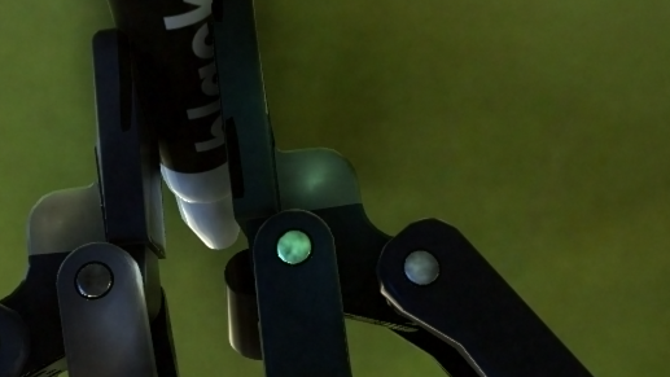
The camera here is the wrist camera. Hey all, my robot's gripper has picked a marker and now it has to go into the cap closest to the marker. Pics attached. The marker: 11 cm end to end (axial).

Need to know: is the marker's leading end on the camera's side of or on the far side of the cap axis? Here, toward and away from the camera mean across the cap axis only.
Far side

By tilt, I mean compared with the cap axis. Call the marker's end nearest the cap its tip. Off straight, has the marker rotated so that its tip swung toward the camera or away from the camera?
Away from the camera

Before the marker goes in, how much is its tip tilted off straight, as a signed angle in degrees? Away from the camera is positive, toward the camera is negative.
+3°

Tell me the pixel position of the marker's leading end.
[220, 235]

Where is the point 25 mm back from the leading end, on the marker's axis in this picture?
[201, 155]

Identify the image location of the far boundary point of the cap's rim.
[251, 248]

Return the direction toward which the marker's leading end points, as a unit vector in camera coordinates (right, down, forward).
[0.13, 0.65, 0.75]

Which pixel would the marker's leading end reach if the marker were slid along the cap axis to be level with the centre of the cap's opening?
[226, 268]
